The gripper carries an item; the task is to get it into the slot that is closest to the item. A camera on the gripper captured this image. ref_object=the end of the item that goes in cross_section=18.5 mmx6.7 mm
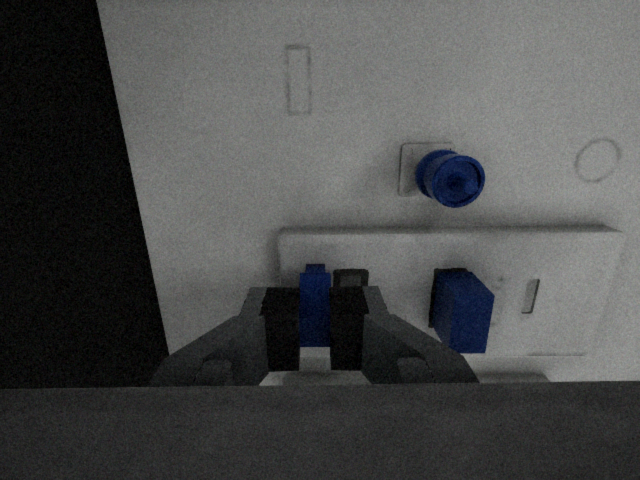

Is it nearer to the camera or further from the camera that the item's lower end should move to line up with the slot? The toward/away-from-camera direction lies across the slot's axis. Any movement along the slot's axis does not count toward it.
Further

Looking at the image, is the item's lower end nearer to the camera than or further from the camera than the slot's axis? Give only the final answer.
Nearer

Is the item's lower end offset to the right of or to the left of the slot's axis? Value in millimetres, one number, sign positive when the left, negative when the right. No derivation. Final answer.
12

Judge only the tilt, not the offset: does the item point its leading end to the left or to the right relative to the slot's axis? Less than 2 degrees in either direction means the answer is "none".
none

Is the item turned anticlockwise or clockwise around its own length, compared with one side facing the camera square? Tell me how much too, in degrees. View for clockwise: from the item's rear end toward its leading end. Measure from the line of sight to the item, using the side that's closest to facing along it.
Anticlockwise, 1 degree

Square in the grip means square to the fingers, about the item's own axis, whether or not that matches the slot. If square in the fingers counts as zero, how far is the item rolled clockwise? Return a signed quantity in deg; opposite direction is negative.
1

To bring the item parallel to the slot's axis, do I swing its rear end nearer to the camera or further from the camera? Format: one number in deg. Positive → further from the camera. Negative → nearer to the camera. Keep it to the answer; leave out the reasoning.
-1

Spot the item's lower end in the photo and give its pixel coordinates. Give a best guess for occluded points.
[315, 287]

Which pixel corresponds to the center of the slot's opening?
[350, 299]

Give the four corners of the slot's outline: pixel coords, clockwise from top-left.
[340, 275], [361, 275], [359, 322], [339, 322]

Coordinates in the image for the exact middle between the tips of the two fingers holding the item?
[314, 304]

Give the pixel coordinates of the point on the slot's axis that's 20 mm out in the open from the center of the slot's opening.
[355, 333]

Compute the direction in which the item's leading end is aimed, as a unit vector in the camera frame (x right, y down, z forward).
[-0.01, -0.35, 0.94]

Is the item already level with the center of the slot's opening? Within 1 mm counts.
Yes

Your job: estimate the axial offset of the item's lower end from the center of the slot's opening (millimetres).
1 mm

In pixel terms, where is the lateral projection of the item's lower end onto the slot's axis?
[350, 300]

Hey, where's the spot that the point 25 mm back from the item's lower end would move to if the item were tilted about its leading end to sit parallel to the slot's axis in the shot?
[312, 328]

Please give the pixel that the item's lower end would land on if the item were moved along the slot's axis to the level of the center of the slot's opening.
[315, 286]
